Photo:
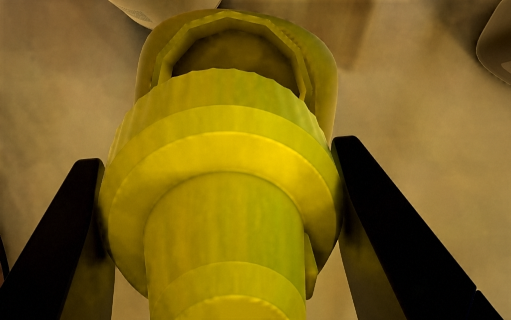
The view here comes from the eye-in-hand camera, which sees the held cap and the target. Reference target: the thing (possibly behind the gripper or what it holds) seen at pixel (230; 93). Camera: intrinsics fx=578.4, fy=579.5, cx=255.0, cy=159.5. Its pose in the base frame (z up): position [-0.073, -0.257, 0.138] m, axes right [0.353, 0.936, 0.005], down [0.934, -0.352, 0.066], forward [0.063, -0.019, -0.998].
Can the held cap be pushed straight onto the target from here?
No. Tilt the held cap's rear end 4 degrees left and 24 degrees toward the top of the picture, pivoting on its leading end. Shift the held cap 1.3 mm right and 15.4 mm toward the top of the picture. Then push it straight on.
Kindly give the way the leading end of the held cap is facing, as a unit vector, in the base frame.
[-0.42, 0.07, -0.91]
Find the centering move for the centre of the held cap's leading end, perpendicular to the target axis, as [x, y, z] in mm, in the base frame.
[-13.9, 6.7, 0.0]
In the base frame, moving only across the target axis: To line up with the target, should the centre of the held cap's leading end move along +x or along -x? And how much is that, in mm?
-x, 13.9 mm
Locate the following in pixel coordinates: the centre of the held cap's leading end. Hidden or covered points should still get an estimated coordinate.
[220, 171]
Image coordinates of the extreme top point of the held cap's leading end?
[221, 66]
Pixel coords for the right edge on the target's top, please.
[312, 93]
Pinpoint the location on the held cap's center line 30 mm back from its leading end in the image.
[226, 273]
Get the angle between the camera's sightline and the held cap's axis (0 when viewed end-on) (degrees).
29 degrees
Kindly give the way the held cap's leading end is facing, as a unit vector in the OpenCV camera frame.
[-0.08, -0.47, 0.88]
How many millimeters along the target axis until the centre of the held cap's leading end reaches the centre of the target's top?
Hard to tell from nearly end-on: roughly 13 to 26 mm. A look from the side would settle it.
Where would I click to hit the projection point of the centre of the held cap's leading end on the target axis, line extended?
[227, 89]
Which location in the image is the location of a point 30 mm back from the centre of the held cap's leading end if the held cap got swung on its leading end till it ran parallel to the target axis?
[208, 190]
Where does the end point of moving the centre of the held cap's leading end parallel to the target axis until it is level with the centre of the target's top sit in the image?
[224, 164]
